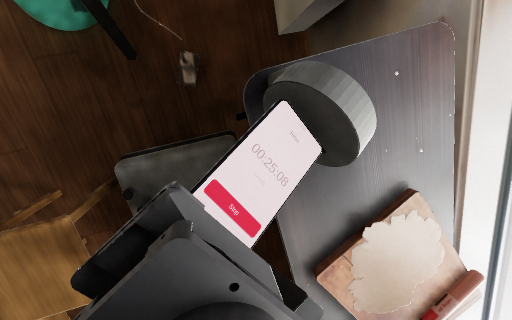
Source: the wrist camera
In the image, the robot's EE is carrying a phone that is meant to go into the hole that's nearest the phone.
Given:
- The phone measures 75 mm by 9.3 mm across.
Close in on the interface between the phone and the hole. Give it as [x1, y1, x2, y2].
[170, 10, 410, 250]
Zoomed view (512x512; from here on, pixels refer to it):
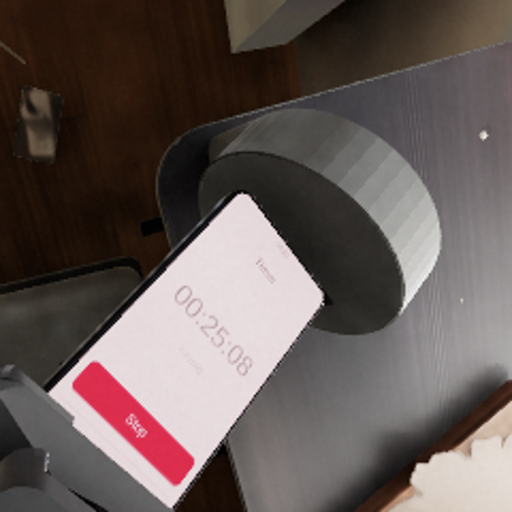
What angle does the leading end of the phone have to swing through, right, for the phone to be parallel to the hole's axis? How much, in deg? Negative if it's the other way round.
1
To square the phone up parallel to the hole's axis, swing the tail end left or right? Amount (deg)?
Left, 1 degree
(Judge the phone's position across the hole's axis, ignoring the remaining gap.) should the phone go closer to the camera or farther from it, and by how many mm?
farther from the camera, 21.0 mm
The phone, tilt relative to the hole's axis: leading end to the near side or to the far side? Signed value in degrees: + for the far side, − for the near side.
5
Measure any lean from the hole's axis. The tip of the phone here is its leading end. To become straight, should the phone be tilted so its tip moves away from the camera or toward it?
It should be tilted so its tip moves toward the camera.
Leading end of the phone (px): (283, 243)
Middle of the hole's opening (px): (288, 254)
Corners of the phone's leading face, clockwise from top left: (237, 193), (248, 187), (326, 291), (313, 293)
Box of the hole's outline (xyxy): [239, 195, 335, 306]
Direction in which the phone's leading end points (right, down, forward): [0.61, -0.69, 0.38]
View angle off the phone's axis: 53 degrees
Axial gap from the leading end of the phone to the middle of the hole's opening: 10.2 mm
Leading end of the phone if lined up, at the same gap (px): (277, 267)
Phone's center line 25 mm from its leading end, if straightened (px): (253, 277)
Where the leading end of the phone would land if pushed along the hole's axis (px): (294, 230)
